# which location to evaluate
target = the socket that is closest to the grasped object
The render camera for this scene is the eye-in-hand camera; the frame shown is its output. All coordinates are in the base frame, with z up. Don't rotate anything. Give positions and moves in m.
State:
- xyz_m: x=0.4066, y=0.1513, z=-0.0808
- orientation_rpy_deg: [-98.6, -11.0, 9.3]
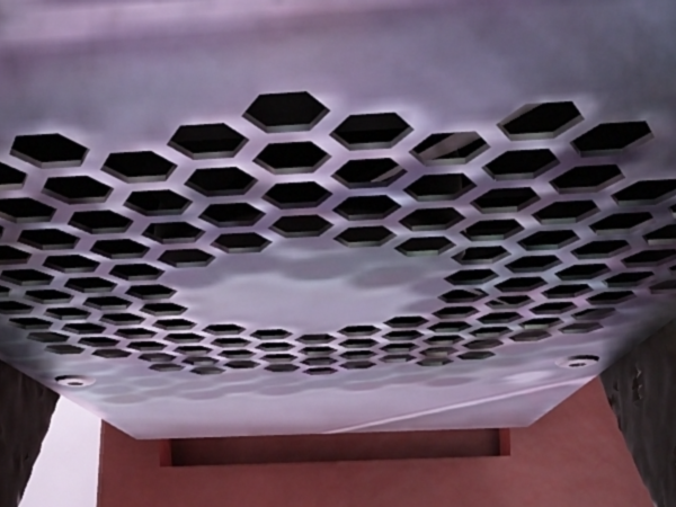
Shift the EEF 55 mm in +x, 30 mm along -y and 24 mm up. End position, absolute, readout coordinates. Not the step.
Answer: x=0.4616, y=0.1213, z=-0.0568
